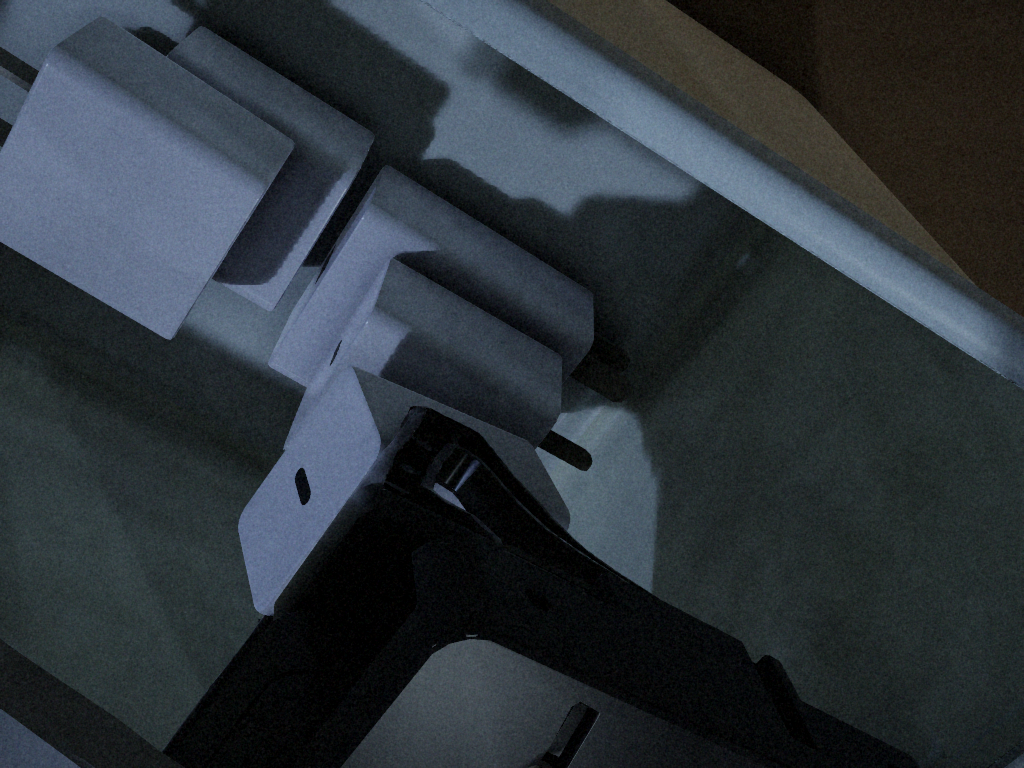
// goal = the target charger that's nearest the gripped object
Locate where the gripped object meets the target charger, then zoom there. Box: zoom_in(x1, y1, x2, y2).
zoom_in(110, 150, 690, 730)
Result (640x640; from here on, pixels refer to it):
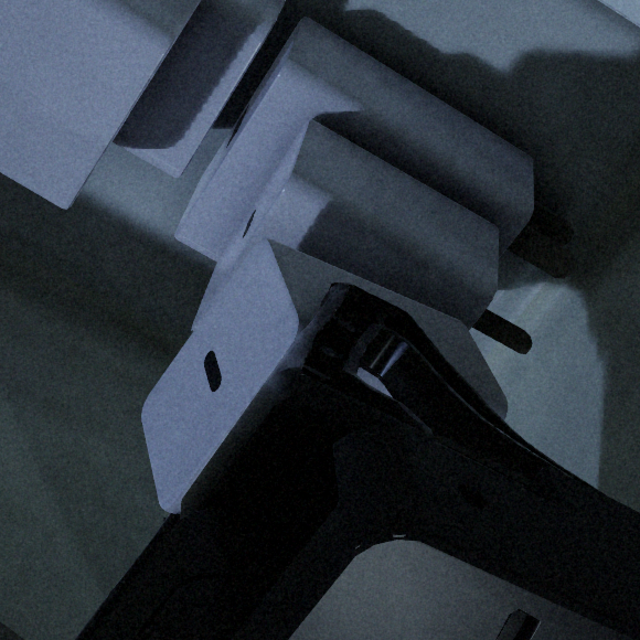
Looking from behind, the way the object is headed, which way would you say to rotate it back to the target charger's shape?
Counterclockwise.
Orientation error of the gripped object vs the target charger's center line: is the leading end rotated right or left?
left
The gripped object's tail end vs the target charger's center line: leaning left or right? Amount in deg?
right, 22.3°
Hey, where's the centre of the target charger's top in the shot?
(340, 317)
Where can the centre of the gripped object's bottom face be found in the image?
(303, 359)
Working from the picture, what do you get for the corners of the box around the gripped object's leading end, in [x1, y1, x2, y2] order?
[138, 231, 459, 468]
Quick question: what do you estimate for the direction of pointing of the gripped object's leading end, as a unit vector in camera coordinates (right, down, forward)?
[-0.32, -0.56, 0.76]
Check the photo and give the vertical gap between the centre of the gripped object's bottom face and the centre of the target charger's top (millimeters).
14.1 mm
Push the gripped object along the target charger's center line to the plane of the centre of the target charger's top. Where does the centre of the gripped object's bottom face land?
(315, 313)
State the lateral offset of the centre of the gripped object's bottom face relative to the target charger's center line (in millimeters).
4.5 mm
